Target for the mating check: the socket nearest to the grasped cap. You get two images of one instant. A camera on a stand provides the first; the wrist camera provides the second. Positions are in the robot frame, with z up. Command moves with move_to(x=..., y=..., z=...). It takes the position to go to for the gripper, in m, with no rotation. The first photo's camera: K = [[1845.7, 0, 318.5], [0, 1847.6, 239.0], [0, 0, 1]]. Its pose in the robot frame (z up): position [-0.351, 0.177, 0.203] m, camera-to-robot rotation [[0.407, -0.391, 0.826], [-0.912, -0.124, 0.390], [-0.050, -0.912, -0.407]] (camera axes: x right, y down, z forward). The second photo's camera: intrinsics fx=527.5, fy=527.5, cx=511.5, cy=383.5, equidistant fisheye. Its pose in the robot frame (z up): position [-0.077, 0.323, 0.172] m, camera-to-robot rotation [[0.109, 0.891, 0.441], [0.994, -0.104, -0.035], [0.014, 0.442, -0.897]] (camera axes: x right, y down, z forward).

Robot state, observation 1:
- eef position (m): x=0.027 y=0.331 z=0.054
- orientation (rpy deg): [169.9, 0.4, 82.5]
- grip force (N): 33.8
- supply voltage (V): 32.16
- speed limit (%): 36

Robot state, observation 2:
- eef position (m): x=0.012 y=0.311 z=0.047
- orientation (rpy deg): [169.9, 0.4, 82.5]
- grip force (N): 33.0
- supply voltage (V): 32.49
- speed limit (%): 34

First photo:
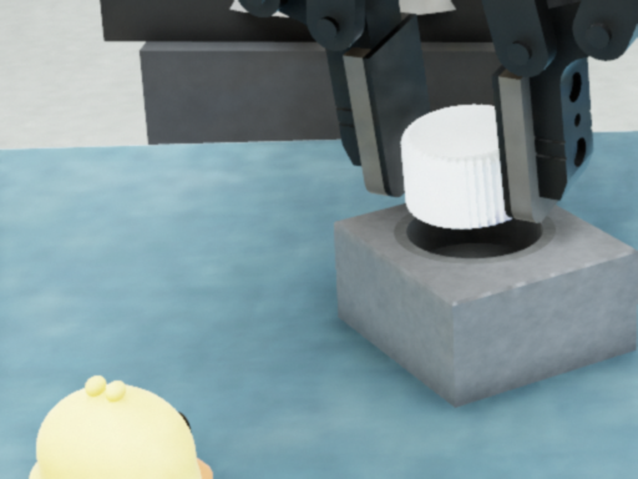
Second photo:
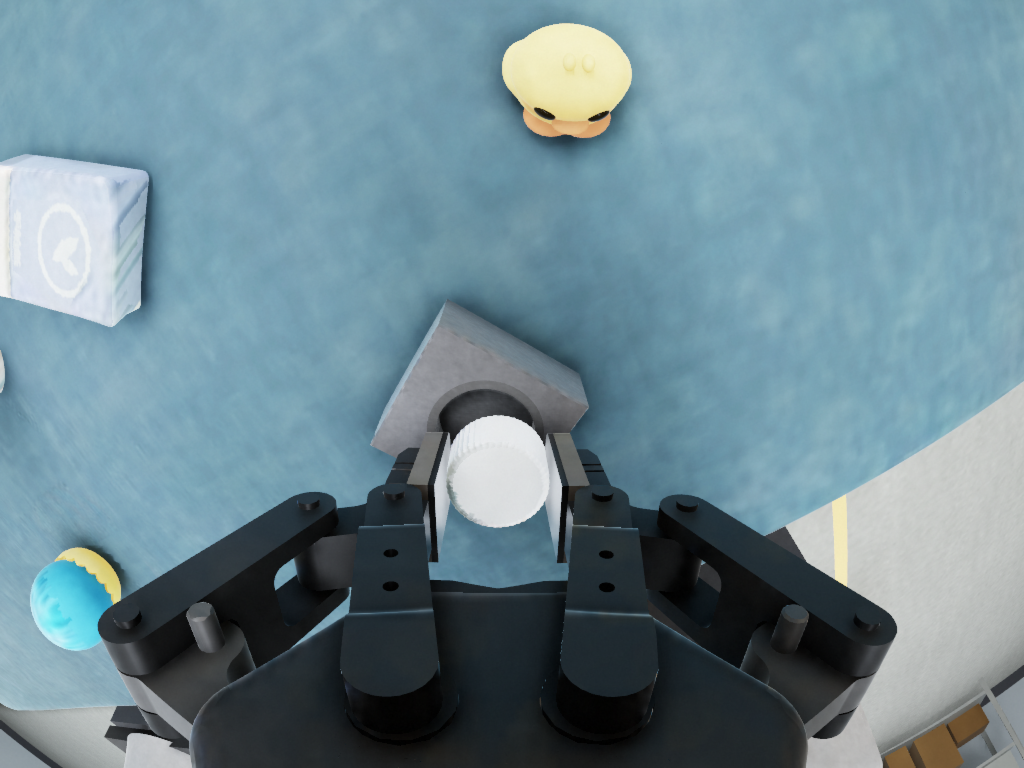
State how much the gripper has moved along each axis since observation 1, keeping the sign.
x=-0.015 y=-0.020 z=-0.007
